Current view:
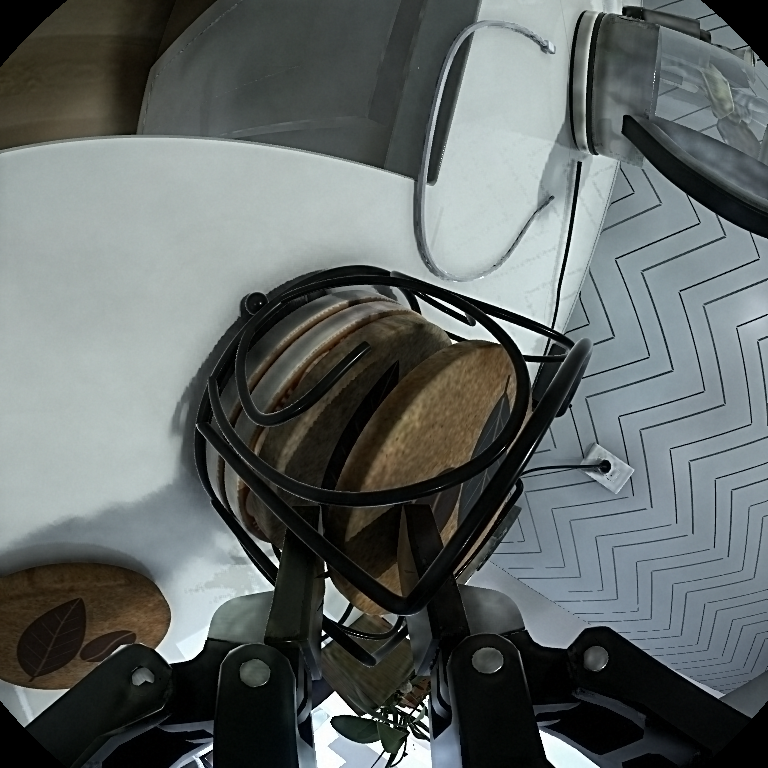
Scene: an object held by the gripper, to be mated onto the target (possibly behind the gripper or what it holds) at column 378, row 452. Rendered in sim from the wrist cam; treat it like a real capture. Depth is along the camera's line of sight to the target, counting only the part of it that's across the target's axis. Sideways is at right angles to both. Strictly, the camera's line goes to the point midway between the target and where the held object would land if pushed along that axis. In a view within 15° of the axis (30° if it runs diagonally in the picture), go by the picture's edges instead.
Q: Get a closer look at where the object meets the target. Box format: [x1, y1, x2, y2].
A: [200, 230, 660, 690]
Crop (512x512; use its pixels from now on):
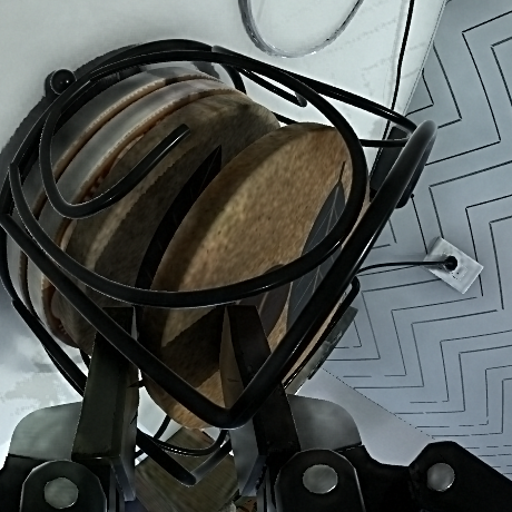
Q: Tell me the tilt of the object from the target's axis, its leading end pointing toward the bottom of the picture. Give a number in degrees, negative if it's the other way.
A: 5
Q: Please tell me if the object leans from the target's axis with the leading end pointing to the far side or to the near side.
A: far side
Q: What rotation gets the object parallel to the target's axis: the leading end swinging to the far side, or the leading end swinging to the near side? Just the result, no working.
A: near side
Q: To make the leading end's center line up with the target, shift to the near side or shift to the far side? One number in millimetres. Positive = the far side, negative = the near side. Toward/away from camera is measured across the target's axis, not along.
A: 0
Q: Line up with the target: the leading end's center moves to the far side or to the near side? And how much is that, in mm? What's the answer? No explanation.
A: 0 mm
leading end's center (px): x=272, y=283
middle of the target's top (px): x=198, y=248
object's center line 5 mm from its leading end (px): x=285, y=290
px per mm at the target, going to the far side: 1.2
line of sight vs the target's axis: 67°
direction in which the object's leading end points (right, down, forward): [-0.68, -0.27, 0.68]
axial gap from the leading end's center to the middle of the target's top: 26 mm
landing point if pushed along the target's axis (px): x=207, y=237
